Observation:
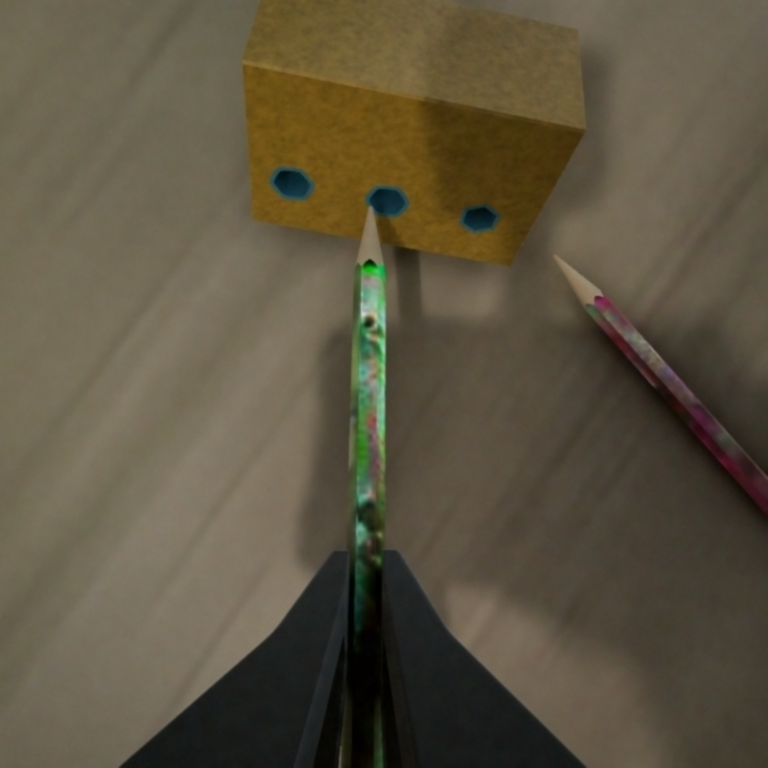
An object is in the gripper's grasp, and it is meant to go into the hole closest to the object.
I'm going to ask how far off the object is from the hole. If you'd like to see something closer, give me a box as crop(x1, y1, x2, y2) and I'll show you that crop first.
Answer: crop(280, 100, 490, 310)
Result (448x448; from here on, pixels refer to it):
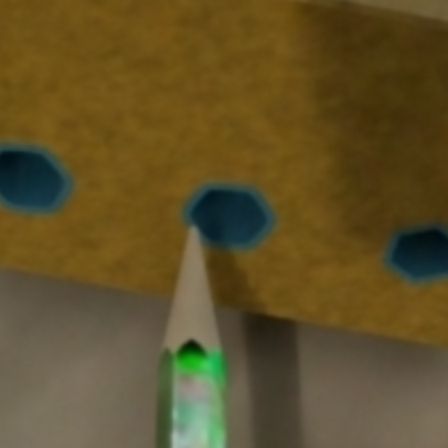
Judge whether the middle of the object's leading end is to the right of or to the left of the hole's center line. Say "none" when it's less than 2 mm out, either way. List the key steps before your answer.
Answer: Leading end at (193, 229), hole at (228, 217)
Gap along the axis ≈ 6.4 mm
Pushed straight in, it lands at (199, 189)
Its miss has a component of 33.0 px to the left
Scale that way ≈ 8.16 px/mm
Offset = 33.0 / 8.16 = 4.0 mm
Final answer: Left
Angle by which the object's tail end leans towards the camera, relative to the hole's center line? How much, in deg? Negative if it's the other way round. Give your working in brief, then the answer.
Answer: If it were straight, the object would be seen about 47° from end-on
It's seen about 51° from end-on
Its tail end leans 51 - 47 = 4° further from the camera, so its leading end points nearer to the camera
Final answer: -4
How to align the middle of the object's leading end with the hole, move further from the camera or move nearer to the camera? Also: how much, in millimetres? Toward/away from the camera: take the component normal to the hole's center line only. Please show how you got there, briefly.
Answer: Leading end at (193, 229), hole at (228, 217)
Gap along the axis ≈ 6.4 mm
Pushed straight in, it lands at (199, 189)
Its miss has a component of 23.4 px nearer to the camera
Scale that way ≈ 5.97 px/mm
Offset = 23.4 / 5.97 = 3.9 mm
Final answer: 3.9 mm further
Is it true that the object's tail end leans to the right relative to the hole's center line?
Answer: Yes
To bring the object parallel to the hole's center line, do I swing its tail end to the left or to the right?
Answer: Left
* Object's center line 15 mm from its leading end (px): (192, 335)
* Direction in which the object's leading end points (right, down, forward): [0.00, -0.92, 0.39]
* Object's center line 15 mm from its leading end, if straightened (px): (179, 328)
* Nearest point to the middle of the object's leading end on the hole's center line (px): (223, 256)
